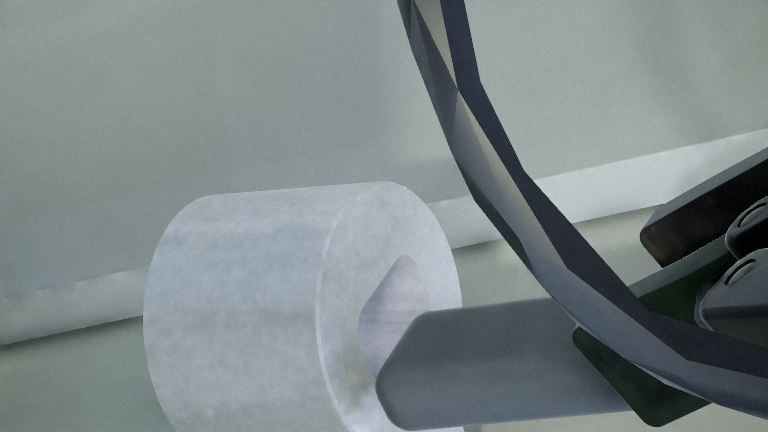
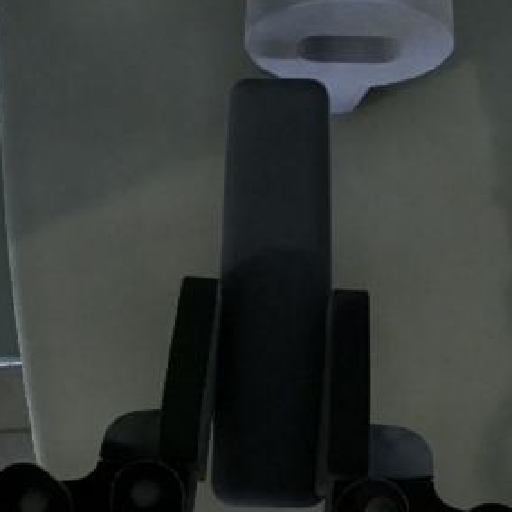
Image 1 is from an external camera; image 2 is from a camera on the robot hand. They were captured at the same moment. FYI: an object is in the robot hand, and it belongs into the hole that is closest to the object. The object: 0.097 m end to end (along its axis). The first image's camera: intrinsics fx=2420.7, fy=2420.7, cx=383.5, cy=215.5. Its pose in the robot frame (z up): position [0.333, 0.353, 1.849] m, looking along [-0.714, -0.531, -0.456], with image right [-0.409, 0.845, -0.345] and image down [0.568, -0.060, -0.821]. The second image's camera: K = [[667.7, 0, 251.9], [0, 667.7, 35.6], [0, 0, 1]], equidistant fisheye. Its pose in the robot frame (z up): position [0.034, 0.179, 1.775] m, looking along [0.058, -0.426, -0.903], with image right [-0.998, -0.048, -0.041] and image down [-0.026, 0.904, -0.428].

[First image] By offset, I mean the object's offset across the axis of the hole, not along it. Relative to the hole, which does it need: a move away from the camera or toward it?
away
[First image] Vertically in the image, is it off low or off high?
Low
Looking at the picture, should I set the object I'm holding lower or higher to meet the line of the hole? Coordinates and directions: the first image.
higher
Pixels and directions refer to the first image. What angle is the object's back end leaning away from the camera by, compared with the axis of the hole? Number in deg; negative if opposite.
-1
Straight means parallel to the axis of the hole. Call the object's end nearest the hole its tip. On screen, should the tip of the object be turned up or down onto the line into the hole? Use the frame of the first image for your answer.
up
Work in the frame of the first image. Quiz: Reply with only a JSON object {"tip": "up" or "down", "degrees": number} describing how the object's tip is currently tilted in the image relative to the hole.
{"tip": "down", "degrees": 4}
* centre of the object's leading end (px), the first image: [398, 372]
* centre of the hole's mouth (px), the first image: [394, 318]
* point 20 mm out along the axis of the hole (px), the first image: [487, 314]
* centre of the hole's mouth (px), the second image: [350, 50]
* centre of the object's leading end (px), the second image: [279, 83]
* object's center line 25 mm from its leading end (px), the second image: [277, 183]
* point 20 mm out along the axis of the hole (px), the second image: [350, 128]
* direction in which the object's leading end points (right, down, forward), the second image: [0.03, -0.87, 0.49]
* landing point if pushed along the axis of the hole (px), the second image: [280, 48]
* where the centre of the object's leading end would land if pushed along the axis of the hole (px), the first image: [356, 374]
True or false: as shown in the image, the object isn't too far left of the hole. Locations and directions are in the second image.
False
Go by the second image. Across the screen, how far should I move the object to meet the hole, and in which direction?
17.1 mm to the right
